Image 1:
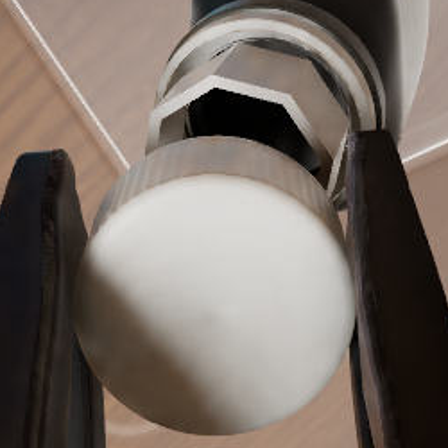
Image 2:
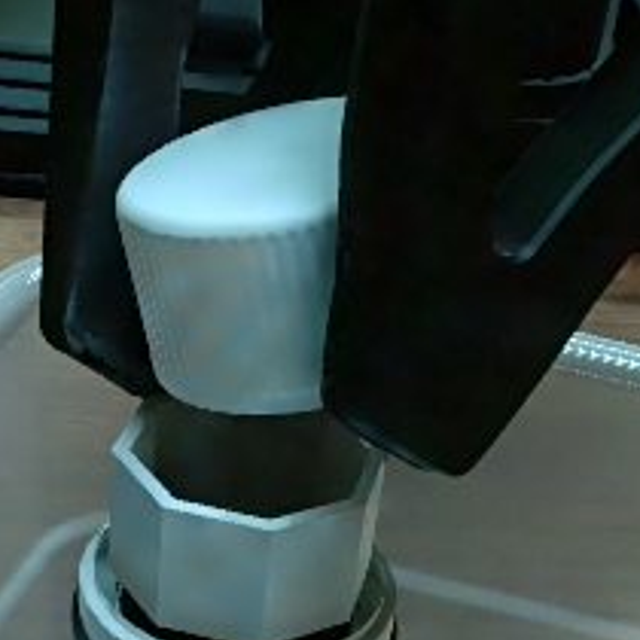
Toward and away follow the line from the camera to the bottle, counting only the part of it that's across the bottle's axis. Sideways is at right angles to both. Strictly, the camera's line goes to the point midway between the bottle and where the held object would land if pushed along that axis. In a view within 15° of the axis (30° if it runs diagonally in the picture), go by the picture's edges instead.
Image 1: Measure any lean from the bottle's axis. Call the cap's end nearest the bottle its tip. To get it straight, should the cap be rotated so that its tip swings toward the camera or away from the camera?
Toward the camera

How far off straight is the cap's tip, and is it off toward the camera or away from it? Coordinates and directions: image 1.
15.4°, away from the camera

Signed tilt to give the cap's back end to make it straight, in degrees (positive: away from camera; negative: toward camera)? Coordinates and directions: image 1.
+15.4°

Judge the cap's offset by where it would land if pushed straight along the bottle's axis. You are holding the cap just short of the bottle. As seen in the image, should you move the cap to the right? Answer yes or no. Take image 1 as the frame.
No

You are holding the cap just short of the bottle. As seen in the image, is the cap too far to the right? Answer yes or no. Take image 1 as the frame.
Yes

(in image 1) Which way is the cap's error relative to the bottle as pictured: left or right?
Right

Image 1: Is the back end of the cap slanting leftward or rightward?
It slants rightward.

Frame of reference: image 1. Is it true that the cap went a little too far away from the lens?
Yes

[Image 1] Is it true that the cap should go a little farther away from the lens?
No
